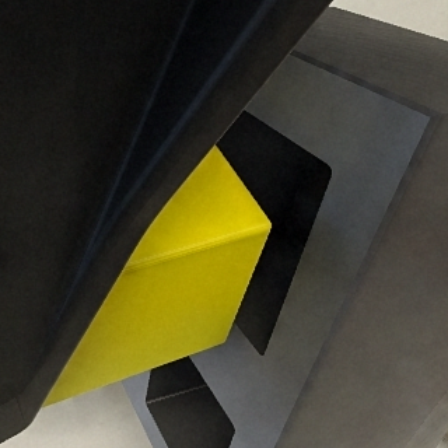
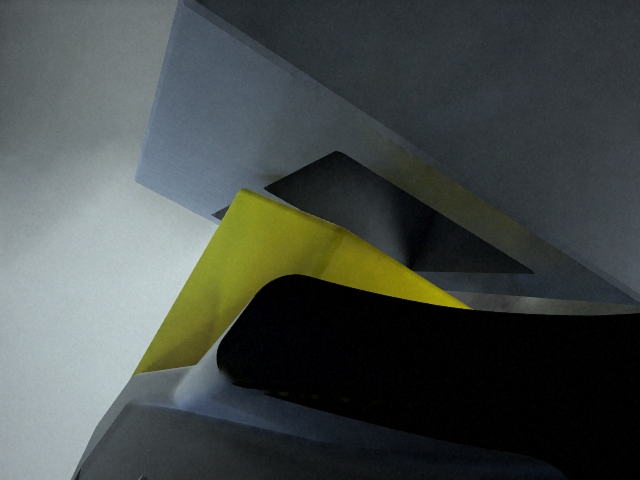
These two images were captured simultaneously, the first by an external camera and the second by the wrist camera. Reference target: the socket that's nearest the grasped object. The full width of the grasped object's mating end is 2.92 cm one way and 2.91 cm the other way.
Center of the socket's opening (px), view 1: (231, 217)
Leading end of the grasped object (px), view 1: (200, 218)
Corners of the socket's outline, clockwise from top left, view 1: (201, 81), (334, 168), (262, 358), (172, 244)
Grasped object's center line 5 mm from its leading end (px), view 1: (169, 226)
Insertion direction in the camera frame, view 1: [0.90, -0.16, 0.40]
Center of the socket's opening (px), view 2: (382, 225)
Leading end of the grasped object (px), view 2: (360, 249)
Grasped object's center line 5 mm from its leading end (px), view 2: (343, 280)
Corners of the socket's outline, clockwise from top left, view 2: (262, 188), (337, 149), (538, 274), (409, 271)
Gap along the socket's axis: 4.6 mm
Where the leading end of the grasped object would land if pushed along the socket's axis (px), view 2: (372, 221)
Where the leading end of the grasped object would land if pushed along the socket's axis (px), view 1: (225, 214)
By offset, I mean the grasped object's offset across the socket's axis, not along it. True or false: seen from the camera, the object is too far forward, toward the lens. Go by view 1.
False
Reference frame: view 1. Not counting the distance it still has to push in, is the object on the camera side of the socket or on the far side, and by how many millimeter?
On the far side, 1.5 mm.
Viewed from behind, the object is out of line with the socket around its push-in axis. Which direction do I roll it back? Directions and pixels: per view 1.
Counterclockwise
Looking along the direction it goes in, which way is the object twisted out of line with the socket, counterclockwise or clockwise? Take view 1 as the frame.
It's twisted 15° clockwise out of line.
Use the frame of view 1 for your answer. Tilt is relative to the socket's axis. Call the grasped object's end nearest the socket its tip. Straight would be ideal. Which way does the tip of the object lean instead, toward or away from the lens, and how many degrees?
Toward the lens, 7°
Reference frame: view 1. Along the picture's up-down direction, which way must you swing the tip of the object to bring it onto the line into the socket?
Downward
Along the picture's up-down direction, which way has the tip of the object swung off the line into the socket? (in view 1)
Upward
